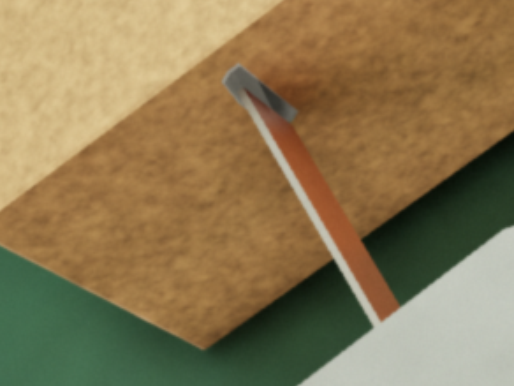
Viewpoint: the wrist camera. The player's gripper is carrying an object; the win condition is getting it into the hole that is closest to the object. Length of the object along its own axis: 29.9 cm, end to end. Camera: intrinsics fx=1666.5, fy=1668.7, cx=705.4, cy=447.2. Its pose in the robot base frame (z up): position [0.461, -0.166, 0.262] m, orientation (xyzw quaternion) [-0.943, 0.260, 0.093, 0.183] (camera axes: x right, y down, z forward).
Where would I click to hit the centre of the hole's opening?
(258, 98)
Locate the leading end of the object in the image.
(264, 108)
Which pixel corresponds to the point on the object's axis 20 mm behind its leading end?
(335, 235)
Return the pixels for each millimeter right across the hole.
8.8
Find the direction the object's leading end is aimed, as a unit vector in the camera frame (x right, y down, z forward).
[-0.49, -0.78, 0.38]
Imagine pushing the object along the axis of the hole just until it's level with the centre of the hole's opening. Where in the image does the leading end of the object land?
(261, 101)
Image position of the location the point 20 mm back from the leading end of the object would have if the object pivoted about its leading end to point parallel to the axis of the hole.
(328, 237)
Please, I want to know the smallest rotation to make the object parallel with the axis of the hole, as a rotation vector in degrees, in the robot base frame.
[-1, 0, -2]
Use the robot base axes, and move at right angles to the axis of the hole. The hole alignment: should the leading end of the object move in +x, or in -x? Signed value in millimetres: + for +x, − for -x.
0.0
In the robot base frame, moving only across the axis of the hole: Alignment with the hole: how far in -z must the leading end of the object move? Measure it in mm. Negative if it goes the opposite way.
-0.7
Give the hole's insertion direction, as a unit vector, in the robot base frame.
[0.00, 1.00, 0.00]
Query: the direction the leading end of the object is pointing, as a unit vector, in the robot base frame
[-0.04, 1.00, 0.01]
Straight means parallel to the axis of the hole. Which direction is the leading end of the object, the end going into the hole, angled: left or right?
left
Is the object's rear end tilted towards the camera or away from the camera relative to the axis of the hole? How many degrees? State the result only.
0°
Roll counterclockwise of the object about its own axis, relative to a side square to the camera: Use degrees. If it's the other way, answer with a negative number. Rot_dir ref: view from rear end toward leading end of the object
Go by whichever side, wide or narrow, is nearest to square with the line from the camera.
+16
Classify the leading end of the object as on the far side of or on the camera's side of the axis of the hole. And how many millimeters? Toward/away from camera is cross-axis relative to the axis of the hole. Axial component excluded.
Far side, 0.7 mm
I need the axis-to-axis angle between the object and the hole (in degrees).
2°
